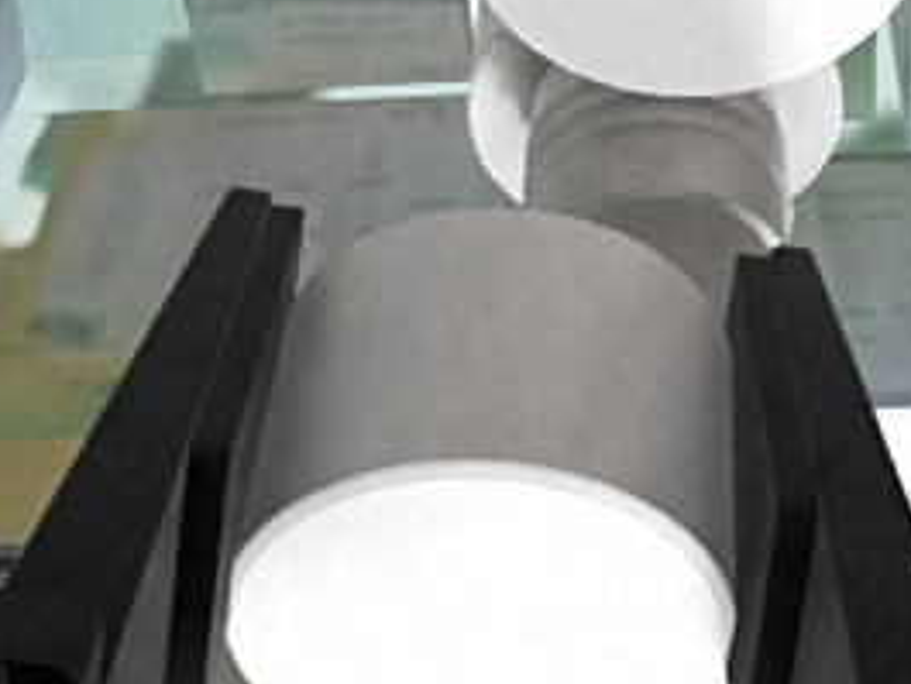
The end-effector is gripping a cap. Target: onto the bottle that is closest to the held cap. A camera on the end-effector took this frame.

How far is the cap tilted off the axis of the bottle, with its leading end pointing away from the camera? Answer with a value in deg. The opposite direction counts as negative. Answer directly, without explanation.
1
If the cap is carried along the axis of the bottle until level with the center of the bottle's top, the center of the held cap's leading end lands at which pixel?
(515, 233)
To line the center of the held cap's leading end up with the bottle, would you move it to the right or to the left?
right
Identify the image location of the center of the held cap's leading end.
(506, 368)
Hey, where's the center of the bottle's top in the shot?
(657, 282)
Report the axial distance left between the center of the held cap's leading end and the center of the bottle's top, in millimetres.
16.0 mm
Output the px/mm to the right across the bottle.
10.2
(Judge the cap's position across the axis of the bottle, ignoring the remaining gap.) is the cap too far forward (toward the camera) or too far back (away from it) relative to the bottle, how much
too far forward, 6.6 mm
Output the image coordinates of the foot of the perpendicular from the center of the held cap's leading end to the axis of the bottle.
(659, 417)
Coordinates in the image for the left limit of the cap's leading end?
(280, 361)
